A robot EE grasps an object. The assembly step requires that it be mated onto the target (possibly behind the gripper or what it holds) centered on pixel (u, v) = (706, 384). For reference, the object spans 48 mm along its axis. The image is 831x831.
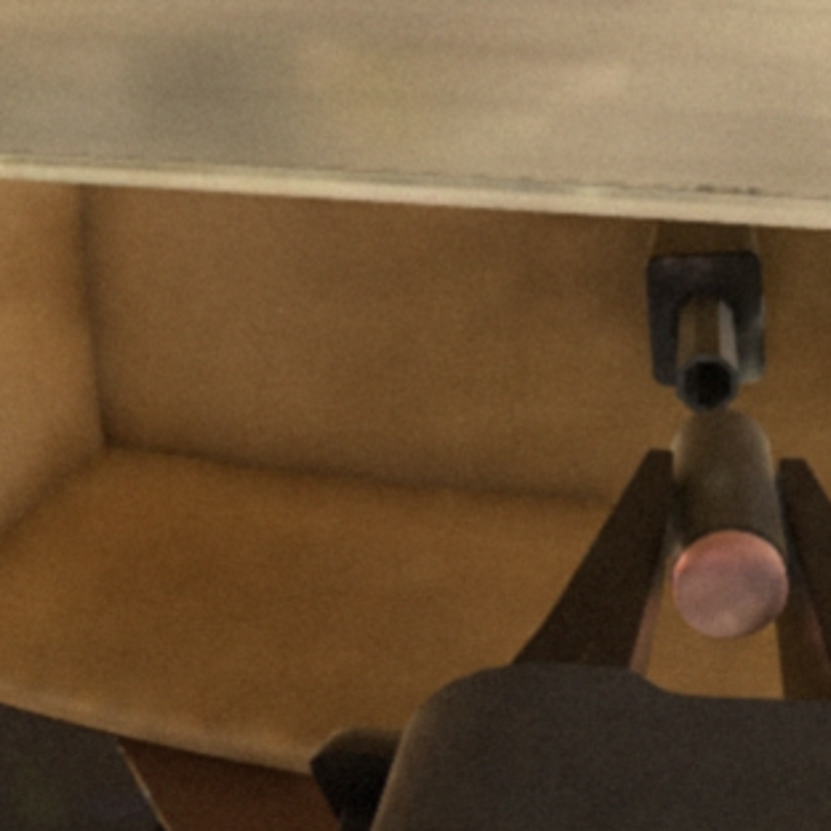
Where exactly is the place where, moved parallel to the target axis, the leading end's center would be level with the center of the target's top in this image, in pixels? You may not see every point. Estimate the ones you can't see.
(717, 400)
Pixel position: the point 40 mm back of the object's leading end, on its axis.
(728, 568)
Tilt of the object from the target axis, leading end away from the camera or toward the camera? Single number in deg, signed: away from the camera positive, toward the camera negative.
1
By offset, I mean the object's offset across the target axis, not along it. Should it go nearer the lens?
Yes
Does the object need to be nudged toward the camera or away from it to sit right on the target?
Toward it
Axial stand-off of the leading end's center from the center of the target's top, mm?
24.5 mm
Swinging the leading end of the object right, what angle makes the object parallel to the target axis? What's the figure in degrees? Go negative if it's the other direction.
1
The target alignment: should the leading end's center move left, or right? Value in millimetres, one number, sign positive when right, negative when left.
-2.0
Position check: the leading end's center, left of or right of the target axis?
right
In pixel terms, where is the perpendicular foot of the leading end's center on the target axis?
(707, 435)
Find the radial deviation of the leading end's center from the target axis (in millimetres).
4.1 mm
